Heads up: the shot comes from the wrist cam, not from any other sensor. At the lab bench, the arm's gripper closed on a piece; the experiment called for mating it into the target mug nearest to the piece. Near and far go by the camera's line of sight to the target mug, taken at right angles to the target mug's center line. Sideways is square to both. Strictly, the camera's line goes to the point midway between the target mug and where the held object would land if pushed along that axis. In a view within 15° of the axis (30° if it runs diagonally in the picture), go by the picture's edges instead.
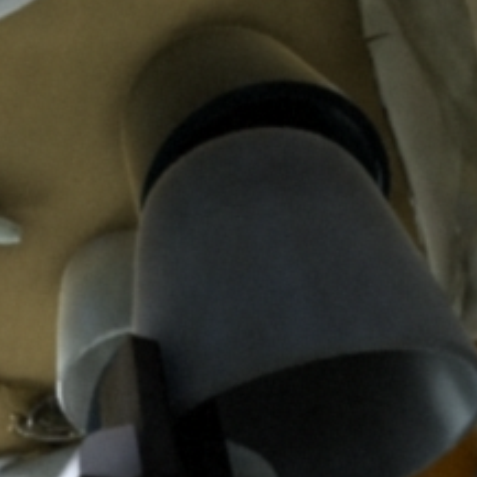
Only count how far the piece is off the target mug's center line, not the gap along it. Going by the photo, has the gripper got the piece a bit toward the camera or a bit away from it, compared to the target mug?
A bit toward the camera, 12 mm.
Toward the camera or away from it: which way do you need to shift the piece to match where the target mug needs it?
Away
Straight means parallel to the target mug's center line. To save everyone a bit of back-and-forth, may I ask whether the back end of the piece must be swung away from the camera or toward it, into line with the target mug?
Toward
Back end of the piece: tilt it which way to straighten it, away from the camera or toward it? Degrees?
Toward the camera, 11°
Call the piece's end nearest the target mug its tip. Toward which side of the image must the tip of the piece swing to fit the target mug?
Left
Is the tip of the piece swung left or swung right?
It's swung right.
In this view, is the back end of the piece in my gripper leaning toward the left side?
Yes
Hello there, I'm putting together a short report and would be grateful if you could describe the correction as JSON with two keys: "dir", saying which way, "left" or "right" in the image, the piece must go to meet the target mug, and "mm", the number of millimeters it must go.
{"dir": "right", "mm": 7}
